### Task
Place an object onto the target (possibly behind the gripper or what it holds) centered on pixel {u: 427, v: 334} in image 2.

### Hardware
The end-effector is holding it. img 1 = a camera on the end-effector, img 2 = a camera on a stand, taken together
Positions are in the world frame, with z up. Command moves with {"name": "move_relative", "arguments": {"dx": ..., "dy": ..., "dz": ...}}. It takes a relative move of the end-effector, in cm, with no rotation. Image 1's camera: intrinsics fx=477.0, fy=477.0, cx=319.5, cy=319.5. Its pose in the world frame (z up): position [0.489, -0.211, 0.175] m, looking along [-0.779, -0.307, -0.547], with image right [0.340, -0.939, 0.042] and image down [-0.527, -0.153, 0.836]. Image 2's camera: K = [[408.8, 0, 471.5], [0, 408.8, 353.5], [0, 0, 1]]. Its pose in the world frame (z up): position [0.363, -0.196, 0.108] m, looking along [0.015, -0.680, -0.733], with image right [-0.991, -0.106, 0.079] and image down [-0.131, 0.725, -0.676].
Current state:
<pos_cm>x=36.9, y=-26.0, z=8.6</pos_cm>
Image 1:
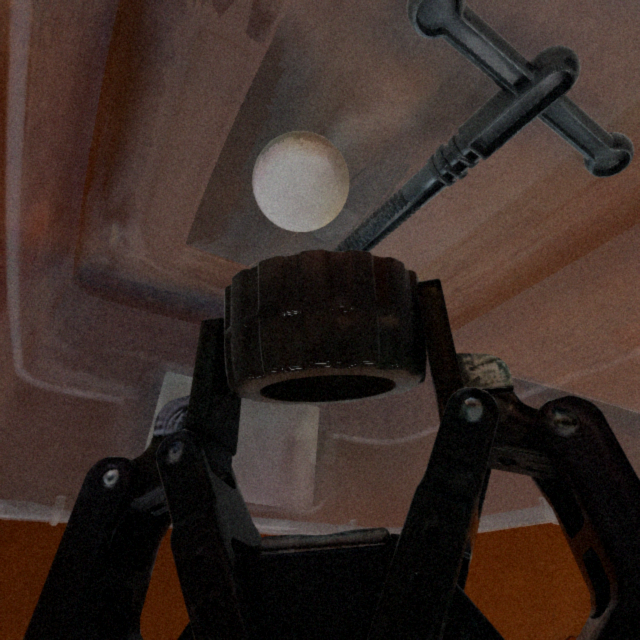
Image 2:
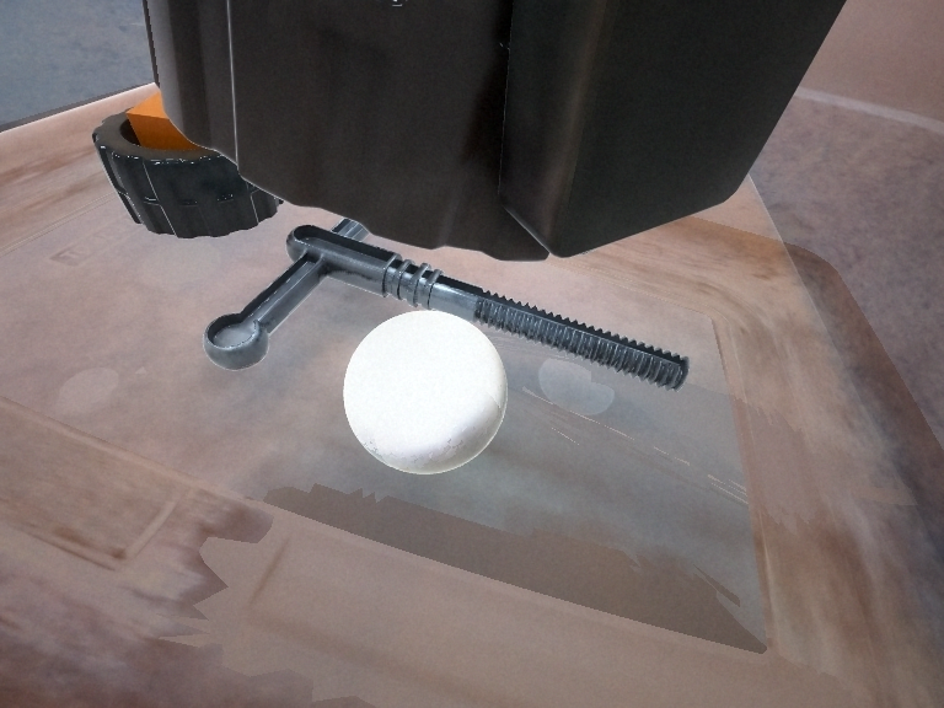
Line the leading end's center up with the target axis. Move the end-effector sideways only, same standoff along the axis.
{"name": "move_relative", "arguments": {"dx": -0.2, "dy": 0.5, "dz": 0.0}}

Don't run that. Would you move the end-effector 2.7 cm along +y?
{"name": "move_relative", "arguments": {"dx": 0.0, "dy": 2.7, "dz": 0.0}}
